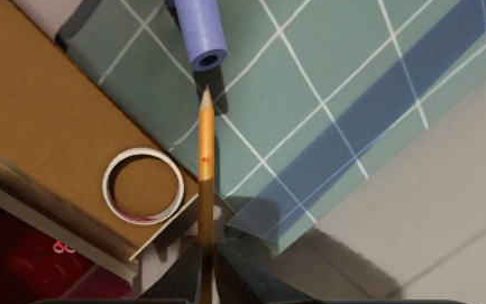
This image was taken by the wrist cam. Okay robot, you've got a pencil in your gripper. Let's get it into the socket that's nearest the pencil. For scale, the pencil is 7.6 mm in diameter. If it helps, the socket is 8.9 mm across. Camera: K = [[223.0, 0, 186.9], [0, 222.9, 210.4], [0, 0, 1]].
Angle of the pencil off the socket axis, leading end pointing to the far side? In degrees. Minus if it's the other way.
11
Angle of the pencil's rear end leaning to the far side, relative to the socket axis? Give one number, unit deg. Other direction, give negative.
-11
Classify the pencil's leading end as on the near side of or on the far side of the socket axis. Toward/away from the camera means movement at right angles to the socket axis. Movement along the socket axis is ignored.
far side
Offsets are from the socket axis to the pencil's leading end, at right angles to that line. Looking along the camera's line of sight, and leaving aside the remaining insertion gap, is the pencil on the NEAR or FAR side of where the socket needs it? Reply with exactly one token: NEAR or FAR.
FAR
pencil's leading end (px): [206, 83]
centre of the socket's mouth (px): [208, 60]
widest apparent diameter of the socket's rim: 20 px
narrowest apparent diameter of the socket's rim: 9 px
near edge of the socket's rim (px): [207, 56]
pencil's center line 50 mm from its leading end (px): [205, 186]
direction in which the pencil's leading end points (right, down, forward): [0.01, -1.00, -0.01]
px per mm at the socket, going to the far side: 1.0
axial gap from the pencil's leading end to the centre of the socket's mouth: 7 mm
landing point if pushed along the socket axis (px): [203, 68]
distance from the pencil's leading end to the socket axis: 6 mm
